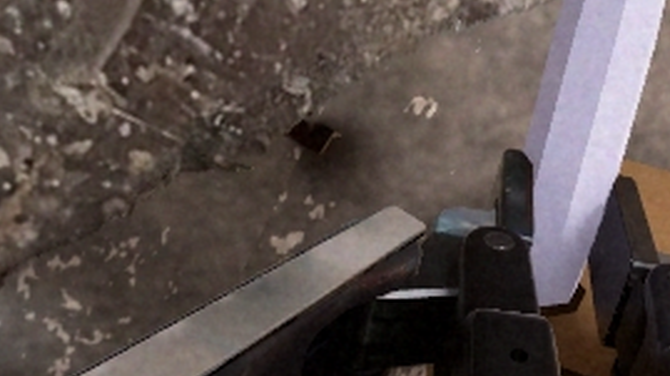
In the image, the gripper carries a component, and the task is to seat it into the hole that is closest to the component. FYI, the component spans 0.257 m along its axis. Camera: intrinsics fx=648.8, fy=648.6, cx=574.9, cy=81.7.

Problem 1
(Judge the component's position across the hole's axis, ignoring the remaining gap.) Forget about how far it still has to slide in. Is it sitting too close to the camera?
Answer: Yes
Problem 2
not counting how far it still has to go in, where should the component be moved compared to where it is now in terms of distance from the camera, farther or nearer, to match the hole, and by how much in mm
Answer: farther, 4 mm
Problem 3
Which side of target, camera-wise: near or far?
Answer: Near.
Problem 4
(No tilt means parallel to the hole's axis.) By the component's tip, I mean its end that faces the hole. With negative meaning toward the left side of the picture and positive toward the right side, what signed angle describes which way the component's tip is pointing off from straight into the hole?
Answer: -5°
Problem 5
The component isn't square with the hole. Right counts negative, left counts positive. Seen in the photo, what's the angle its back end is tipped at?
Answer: -5°
